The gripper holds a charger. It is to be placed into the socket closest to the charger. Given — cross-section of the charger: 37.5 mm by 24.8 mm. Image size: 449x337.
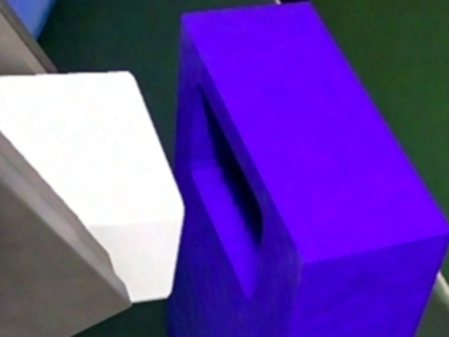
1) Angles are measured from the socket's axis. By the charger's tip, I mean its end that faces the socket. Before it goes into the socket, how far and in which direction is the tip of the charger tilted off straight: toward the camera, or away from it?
2° away from the camera

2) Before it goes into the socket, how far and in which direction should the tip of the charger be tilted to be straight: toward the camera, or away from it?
2° toward the camera

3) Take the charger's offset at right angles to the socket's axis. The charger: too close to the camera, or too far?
Too close

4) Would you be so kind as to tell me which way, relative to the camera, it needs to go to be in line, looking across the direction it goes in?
Away from the camera

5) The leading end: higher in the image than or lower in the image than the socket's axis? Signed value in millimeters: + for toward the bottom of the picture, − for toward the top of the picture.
-3.7

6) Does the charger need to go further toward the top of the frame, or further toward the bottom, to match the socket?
Further toward the bottom

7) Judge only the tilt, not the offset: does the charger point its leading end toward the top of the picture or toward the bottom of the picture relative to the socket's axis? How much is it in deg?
4° down

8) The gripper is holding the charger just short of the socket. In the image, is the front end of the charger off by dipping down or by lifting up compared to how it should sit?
down

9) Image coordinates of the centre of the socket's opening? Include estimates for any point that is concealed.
(223,191)

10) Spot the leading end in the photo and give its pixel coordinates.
(151,183)

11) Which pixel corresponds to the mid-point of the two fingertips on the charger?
(31,202)

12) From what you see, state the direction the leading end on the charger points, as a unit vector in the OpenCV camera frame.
[0.89, -0.14, 0.43]

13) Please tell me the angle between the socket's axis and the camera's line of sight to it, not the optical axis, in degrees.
74

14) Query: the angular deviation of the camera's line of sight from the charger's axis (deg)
76

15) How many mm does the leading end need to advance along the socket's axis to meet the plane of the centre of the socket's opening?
14.0 mm

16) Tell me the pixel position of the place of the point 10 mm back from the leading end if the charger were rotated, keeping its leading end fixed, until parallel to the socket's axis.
(97,192)

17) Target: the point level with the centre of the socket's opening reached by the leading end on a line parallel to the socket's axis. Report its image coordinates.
(223,171)
